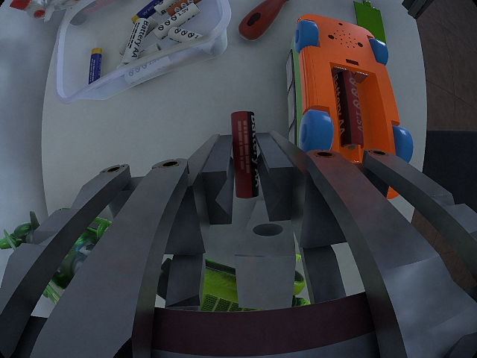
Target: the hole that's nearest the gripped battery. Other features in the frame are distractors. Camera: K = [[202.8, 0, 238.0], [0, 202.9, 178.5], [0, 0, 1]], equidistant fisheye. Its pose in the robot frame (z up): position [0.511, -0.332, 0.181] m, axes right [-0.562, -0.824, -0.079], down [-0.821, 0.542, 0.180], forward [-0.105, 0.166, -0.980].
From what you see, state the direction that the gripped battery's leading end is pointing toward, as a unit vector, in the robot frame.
[-0.86, 0.50, 0.07]

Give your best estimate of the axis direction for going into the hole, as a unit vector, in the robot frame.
[-0.86, 0.51, 0.00]

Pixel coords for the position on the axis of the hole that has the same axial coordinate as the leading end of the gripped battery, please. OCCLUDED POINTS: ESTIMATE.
x=267, y=197

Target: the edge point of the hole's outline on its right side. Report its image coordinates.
x=283, y=228

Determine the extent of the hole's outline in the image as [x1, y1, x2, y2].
[252, 223, 283, 236]

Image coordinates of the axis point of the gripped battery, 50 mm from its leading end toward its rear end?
x=242, y=113

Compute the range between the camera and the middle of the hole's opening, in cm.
12.7 cm

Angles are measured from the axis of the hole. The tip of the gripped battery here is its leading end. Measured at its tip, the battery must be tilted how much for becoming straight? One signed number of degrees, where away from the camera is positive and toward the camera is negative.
+4°

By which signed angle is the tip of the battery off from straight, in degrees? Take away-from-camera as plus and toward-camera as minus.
-4°

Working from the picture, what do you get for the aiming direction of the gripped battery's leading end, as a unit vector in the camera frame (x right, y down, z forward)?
[0.06, 0.99, 0.10]

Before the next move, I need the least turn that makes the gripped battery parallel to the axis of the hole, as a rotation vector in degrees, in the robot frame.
[-2, -4, 0]

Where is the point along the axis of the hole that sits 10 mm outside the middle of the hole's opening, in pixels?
x=267, y=214

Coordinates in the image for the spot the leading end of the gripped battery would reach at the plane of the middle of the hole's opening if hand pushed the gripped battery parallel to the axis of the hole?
x=249, y=230

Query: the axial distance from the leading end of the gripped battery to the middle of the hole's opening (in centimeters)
2.09 cm

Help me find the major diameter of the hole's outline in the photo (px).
30 px

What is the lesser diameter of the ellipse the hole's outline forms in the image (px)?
13 px

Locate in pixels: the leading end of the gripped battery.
x=247, y=198

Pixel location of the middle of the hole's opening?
x=268, y=229

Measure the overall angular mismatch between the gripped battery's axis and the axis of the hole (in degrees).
4°
